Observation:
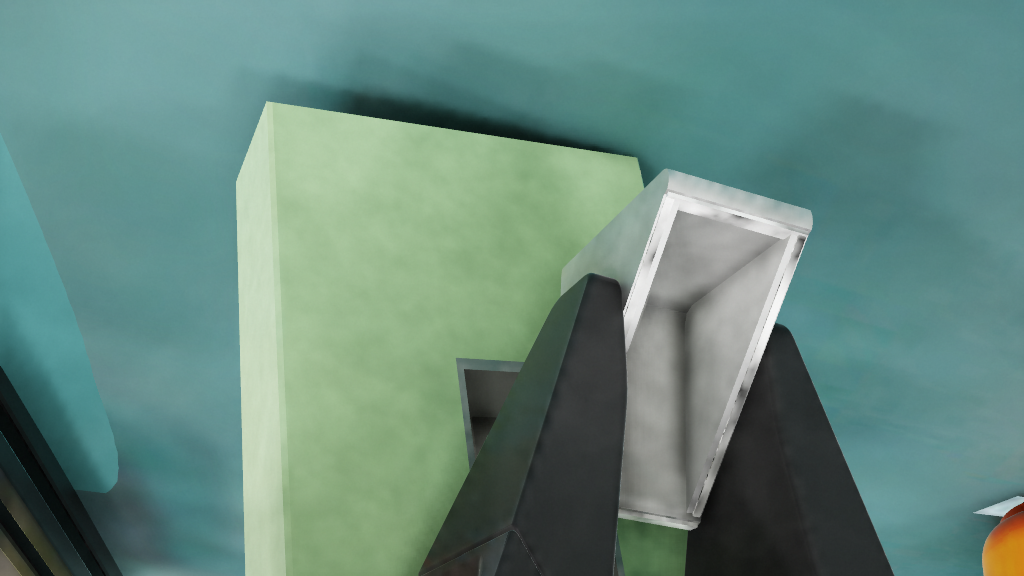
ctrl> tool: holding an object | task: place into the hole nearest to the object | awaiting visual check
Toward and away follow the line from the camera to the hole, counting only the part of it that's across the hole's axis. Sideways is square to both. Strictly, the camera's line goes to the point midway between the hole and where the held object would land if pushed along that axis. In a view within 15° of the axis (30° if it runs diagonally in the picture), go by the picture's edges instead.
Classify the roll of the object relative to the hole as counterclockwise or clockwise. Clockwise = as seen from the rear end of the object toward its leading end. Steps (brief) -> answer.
Across its leading end, its midline runs from (621, 519) to (625, 285)
Matched to the hole, that would run from (641, 521) to (607, 282)
So it's rolled about 10° clockwise
=> Clockwise
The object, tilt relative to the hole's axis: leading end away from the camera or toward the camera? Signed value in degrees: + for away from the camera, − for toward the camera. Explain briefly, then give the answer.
If it were straight, the object would be seen about 39° from end-on
It's seen about 34° from end-on
Its rear end leans 39 - 34 = 5° toward the camera, so its leading end points away from the camera
=> 5
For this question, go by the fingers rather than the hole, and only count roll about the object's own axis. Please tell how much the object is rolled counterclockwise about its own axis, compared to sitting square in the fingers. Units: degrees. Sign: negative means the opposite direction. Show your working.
Across its leading end, its midline runs from (621, 519) to (625, 285)
Square in the fingers, that would run from (620, 519) to (627, 285)
So it's rolled about 1° counterclockwise
=> 1
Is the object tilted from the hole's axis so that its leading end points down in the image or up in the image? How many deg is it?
Up, 3°
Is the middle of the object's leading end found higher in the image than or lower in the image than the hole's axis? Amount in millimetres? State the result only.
Higher, 1.0 mm
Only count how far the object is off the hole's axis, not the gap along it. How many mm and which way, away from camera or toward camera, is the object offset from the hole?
2.0 mm away from the camera.
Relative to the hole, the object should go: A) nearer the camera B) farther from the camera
A
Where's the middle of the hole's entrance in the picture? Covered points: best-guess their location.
(540, 476)
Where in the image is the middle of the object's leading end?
(623, 396)
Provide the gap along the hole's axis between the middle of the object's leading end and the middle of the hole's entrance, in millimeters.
23.2 mm
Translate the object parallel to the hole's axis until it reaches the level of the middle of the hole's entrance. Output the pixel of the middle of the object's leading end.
(545, 463)
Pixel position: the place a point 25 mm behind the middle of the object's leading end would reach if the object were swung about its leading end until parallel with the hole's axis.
(734, 302)
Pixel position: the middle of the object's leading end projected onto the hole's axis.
(619, 410)
